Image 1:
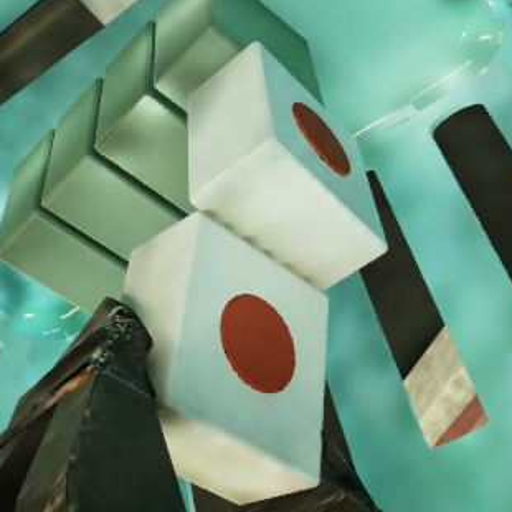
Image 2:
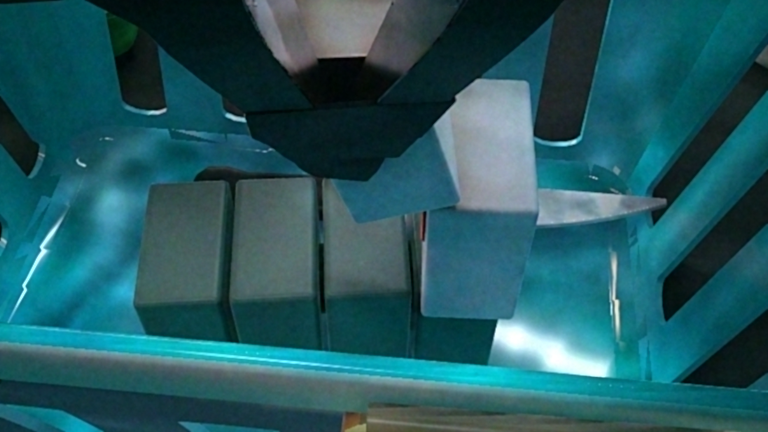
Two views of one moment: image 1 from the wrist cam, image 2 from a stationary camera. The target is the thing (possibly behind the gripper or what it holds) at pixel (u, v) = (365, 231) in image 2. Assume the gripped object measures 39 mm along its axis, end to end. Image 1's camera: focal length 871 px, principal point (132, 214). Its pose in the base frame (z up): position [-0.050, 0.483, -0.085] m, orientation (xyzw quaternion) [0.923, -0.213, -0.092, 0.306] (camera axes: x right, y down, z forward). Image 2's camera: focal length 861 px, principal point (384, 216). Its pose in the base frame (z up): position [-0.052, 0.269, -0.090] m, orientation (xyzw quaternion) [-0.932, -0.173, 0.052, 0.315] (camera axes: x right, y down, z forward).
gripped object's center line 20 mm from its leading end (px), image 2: (373, 74)

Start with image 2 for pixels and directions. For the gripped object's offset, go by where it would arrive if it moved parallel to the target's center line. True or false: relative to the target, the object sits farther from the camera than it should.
False

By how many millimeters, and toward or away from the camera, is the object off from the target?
7 mm toward the camera.
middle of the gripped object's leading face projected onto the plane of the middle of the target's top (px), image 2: (397, 255)

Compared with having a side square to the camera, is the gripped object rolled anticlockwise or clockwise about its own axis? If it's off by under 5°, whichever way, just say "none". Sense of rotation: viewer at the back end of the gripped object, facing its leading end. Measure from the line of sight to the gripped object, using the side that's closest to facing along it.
clockwise

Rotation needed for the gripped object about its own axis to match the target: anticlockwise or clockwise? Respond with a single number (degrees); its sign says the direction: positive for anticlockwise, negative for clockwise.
0
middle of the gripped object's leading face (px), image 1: (230, 271)
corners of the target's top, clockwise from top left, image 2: (322, 174), (401, 171), (412, 294), (324, 297)

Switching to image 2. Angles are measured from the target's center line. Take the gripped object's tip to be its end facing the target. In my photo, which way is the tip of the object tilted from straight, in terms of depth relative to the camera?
Away from the camera

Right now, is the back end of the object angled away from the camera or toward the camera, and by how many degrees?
Toward the camera, 4 degrees
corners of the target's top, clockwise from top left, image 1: (146, 91), (264, 179), (206, 229), (91, 149)
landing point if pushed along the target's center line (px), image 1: (222, 162)
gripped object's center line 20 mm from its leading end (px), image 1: (218, 361)

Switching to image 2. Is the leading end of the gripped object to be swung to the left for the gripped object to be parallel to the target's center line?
yes

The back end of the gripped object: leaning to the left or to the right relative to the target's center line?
left
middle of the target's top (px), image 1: (178, 164)
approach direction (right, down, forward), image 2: [-0.01, 0.61, 0.80]

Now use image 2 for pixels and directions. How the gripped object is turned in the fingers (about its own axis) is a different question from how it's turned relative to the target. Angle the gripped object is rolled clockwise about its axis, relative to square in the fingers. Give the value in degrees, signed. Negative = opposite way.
0
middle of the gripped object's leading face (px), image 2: (402, 142)

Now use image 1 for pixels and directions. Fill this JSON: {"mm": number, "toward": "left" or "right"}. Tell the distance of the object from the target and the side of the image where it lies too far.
{"mm": 10, "toward": "right"}

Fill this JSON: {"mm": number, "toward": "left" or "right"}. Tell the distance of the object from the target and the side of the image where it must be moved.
{"mm": 10, "toward": "left"}
